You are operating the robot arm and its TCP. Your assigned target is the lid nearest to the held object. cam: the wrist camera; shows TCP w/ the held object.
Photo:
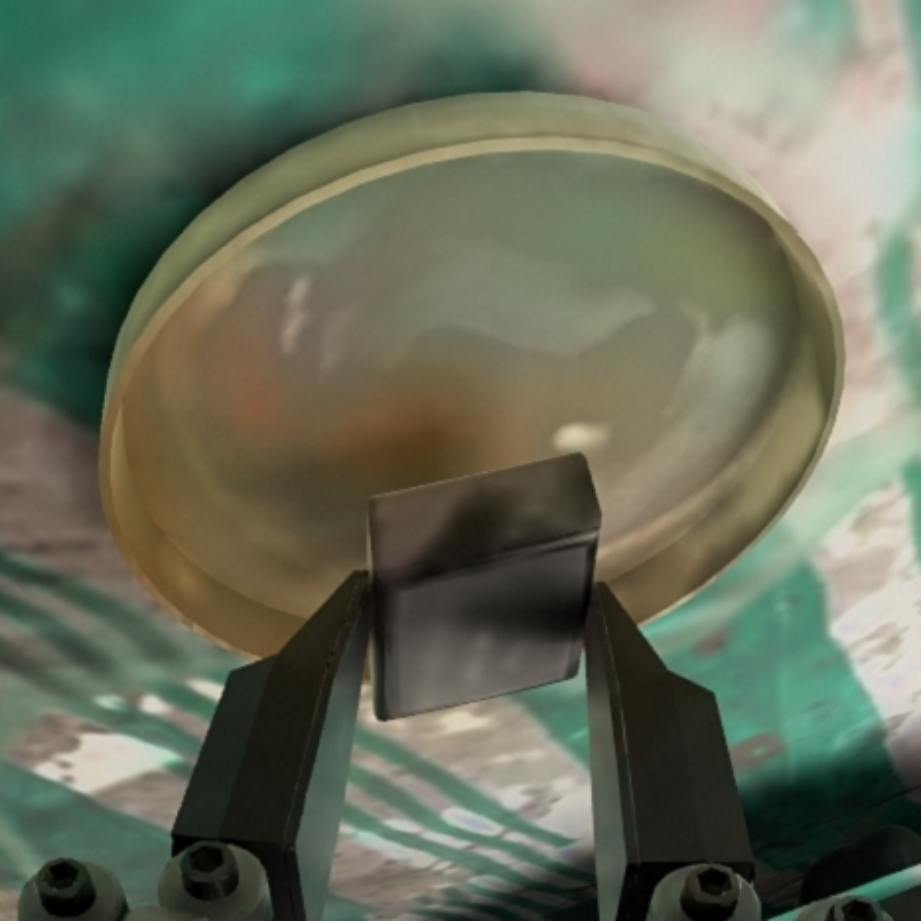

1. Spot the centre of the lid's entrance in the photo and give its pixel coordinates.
(492, 481)

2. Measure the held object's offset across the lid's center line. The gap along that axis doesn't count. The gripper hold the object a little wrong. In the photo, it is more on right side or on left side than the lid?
Left side

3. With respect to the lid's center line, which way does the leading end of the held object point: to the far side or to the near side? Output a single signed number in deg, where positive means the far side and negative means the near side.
0

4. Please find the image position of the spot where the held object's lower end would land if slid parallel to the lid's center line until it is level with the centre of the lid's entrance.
(459, 541)

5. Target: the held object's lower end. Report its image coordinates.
(463, 556)

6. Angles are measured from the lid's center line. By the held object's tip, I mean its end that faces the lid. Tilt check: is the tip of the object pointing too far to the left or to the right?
right

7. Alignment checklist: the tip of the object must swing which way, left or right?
left

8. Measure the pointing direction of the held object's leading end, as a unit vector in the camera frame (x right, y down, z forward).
[-0.13, -0.70, 0.70]

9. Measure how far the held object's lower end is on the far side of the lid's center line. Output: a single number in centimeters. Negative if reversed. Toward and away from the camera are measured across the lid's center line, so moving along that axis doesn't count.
1.18

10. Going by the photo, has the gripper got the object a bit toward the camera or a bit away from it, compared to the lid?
A bit away from the camera, 11.8 mm.

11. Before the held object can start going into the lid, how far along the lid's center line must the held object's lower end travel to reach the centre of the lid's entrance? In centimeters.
0.29 cm
